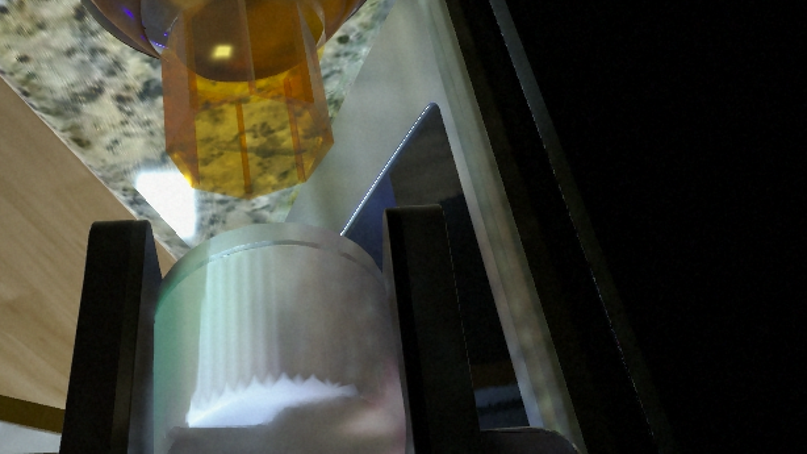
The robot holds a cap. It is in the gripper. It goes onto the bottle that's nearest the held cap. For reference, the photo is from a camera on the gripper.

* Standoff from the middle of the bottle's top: 33 mm

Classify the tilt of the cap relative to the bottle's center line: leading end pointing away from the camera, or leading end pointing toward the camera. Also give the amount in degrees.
Away, 10.1°

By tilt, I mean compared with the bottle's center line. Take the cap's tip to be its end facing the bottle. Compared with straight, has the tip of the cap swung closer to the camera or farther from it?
farther

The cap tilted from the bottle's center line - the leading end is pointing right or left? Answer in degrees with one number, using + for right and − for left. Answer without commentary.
0.8

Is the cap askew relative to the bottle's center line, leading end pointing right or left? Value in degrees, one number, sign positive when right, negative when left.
0.8

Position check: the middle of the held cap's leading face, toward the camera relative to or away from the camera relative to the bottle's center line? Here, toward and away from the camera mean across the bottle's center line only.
Toward

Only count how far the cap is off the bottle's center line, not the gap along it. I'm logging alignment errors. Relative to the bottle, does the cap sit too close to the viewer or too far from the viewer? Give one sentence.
It sits too close to the viewer.
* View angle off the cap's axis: 47.9°
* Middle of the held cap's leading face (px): [271, 308]

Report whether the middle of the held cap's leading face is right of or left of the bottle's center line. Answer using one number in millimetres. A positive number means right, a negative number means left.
0
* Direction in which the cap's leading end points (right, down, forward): [-0.11, -0.64, 0.76]
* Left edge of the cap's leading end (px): [153, 323]
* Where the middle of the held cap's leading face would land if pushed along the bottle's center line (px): [247, 122]
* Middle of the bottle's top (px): [251, 147]
